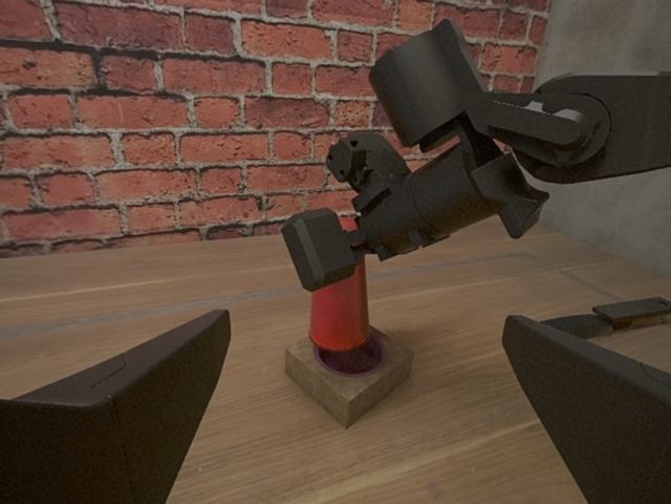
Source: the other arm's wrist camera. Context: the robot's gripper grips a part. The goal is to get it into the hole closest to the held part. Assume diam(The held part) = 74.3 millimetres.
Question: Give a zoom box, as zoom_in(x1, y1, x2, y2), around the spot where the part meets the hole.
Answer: zoom_in(260, 260, 410, 410)
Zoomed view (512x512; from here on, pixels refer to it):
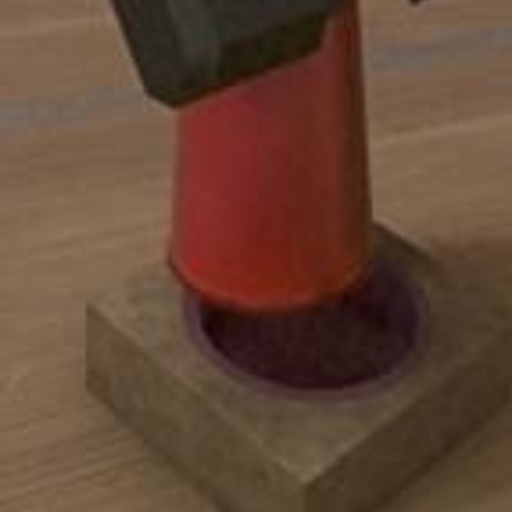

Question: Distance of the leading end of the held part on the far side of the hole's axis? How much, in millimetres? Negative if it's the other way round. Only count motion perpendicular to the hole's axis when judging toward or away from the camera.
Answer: 0.6

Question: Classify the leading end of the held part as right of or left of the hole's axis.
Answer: Left

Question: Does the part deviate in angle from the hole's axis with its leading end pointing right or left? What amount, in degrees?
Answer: Right, 4°

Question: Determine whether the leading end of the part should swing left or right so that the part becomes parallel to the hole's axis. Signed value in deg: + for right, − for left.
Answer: -4

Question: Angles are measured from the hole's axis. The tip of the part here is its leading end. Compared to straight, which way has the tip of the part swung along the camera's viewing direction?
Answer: Toward the camera

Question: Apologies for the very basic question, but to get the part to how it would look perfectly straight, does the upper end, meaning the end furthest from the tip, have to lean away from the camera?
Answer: No
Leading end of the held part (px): (271, 249)
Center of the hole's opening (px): (308, 308)
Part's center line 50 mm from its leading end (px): (270, 124)
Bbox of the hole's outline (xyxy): [198, 240, 418, 389]
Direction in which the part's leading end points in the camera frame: [0.01, 0.93, 0.37]
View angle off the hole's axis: 50°
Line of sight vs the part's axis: 55°
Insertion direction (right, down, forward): [-0.06, 0.91, 0.41]
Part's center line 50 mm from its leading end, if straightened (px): (281, 127)
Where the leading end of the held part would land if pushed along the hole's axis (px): (267, 303)
